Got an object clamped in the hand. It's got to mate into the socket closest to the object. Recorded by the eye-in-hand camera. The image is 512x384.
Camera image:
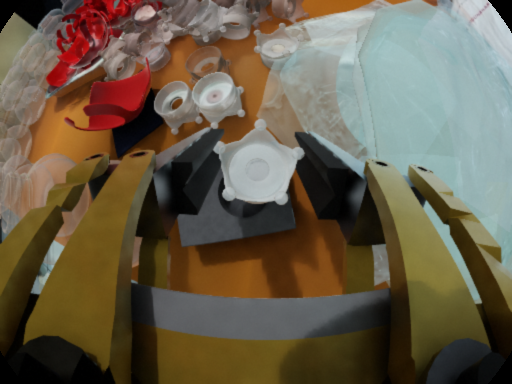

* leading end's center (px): (257, 176)
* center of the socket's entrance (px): (243, 191)
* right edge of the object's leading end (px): (285, 176)
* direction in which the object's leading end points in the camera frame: [-0.01, 0.21, 0.98]

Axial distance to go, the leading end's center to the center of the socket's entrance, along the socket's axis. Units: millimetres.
Can't tell exactly from this far: roughly 2 to 18 mm. A closer look would settle it.
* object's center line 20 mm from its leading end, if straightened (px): (252, 169)
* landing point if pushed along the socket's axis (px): (259, 179)

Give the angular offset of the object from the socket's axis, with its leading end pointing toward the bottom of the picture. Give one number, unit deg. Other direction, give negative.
4

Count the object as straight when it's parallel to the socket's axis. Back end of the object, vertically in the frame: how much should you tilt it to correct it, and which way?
4°, down

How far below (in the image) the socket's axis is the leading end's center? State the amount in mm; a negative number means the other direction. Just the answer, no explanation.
-8.5

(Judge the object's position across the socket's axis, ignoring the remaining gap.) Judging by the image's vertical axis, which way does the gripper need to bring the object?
Down

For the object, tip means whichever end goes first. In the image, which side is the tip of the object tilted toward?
Left
